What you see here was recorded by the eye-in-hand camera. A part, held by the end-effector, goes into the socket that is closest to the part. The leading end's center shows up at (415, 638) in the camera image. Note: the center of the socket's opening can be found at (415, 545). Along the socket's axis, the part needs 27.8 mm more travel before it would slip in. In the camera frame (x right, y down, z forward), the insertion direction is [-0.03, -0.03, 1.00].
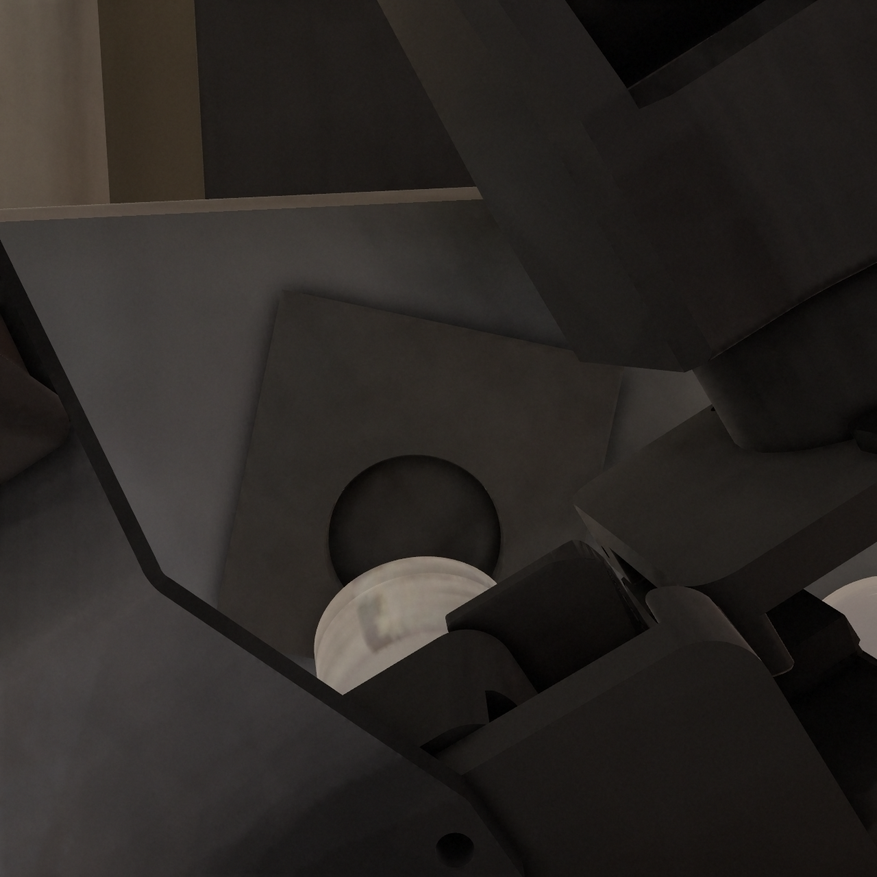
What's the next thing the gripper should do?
Swing the part's rear end 8° left and 24° up in the image, pivoting on its leading end. Shift the part 15.5 mm up in the image. Then guide it straight in.
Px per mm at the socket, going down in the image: 4.2
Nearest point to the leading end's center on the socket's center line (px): (415, 563)
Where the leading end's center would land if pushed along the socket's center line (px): (414, 610)
